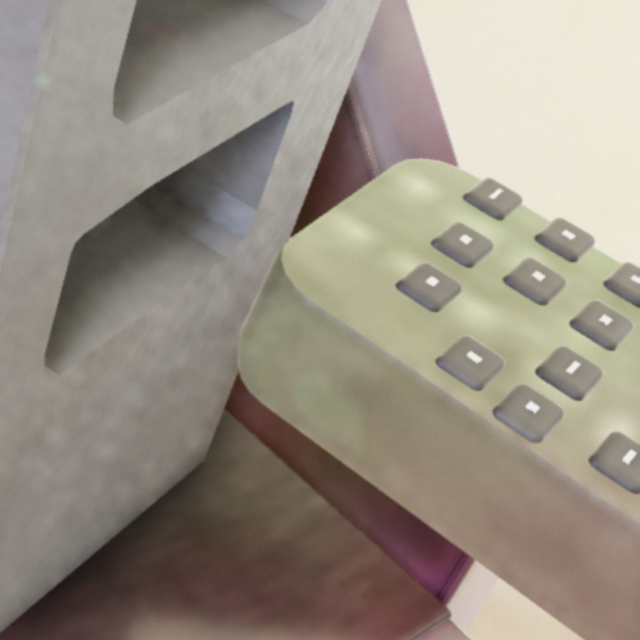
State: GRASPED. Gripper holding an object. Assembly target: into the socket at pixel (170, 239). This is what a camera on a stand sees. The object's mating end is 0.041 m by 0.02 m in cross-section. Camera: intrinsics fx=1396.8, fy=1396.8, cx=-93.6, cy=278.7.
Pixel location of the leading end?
(317, 250)
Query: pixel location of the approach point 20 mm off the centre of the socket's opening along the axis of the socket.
(310, 326)
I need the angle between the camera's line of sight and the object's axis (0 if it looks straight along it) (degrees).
76.4
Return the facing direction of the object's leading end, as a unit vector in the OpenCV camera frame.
[-0.70, -0.56, 0.44]
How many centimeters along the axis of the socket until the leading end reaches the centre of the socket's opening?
1.25 cm
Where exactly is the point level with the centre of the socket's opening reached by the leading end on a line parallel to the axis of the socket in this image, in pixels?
(234, 200)
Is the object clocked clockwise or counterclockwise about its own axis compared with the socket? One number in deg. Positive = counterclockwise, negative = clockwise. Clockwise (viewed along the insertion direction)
-0.7
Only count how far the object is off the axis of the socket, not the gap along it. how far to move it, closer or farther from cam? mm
closer, 11.9 mm
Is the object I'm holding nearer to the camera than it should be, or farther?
It's farther than it should be.
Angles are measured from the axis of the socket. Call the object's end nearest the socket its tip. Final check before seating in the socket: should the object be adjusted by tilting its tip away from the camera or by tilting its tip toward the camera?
It should be adjusted by tilting its tip 1.8° away from the camera.
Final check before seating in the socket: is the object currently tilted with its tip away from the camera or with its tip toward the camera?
It is tilted with its tip 1.8° toward the camera.
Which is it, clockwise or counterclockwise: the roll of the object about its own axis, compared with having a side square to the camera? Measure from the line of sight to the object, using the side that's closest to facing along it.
Counterclockwise
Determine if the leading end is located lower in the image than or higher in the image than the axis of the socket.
Higher
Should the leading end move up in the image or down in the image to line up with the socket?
Down
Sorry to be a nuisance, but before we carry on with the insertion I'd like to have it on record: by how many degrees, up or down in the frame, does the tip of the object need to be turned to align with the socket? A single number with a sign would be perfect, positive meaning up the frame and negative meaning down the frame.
-2.6°
